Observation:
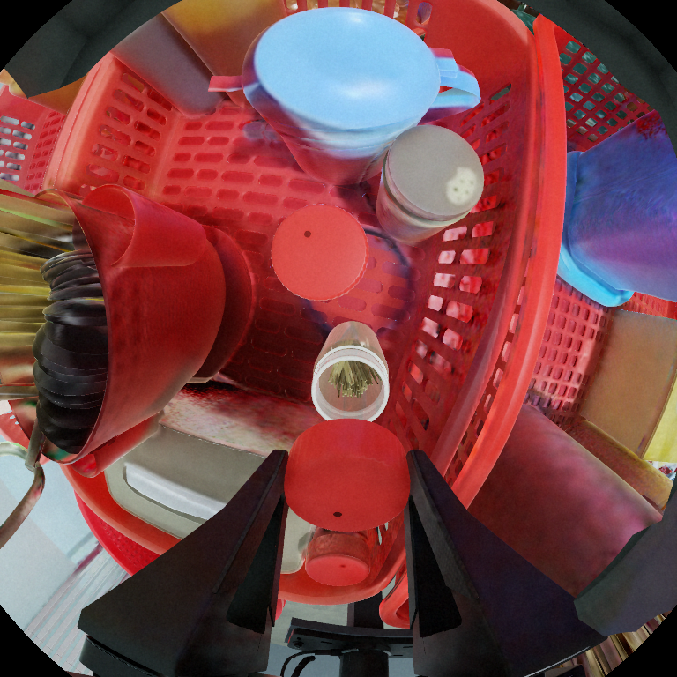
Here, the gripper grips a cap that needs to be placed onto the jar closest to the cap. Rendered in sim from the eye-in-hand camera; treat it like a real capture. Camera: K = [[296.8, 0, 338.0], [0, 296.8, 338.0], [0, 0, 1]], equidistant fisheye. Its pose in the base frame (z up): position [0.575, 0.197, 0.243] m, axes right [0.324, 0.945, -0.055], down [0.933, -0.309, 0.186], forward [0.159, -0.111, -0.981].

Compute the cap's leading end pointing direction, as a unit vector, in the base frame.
[-0.15, 0.03, -0.99]
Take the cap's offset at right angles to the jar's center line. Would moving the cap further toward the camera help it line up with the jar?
Yes
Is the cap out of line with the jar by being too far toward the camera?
No
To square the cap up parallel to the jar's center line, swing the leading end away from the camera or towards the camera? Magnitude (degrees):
8.9 degrees away
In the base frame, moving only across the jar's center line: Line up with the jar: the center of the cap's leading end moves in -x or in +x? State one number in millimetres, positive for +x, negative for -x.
-15
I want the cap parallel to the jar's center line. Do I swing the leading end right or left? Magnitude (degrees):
1.2 degrees right
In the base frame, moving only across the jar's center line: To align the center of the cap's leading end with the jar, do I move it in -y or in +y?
+y
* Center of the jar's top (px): (350, 393)
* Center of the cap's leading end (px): (347, 464)
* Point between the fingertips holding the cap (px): (347, 461)
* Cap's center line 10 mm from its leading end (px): (347, 484)
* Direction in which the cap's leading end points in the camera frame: [0.04, -0.34, 0.94]
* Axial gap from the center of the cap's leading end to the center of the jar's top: 32 mm
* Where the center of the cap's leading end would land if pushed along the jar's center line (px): (349, 425)
